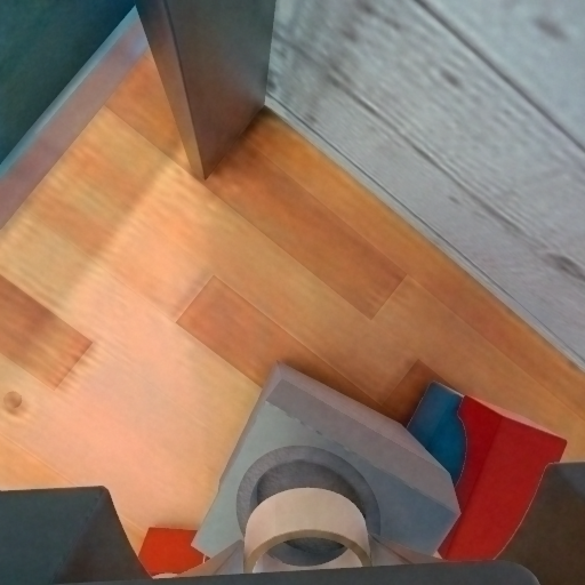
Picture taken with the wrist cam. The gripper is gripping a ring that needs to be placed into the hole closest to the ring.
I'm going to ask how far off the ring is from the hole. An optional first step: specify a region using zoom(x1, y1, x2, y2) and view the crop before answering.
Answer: zoom(230, 375, 440, 585)
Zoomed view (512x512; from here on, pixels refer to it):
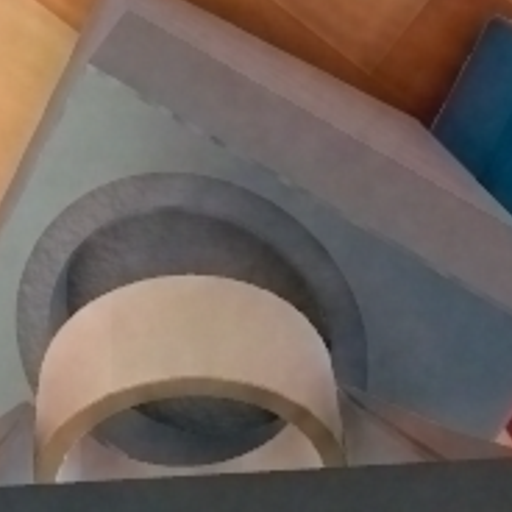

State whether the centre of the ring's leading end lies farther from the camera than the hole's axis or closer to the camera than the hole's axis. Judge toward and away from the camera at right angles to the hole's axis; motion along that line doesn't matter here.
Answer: closer

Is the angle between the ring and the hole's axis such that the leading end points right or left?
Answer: left

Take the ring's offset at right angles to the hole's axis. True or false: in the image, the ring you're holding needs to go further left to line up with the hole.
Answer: True

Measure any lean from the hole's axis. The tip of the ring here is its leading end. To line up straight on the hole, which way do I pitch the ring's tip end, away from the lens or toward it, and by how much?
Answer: Away from the lens, 13°

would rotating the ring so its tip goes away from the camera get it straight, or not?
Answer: yes

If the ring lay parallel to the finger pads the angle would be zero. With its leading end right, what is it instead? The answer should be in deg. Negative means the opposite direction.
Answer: 1
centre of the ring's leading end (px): x=185, y=383
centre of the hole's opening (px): x=185, y=343
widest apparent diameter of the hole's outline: 295 px
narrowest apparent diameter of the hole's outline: 255 px
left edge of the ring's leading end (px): x=41, y=365
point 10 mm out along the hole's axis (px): x=172, y=388
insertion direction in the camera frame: [0.21, -0.11, 0.97]
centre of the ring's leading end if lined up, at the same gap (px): x=173, y=386
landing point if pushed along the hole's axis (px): x=197, y=340
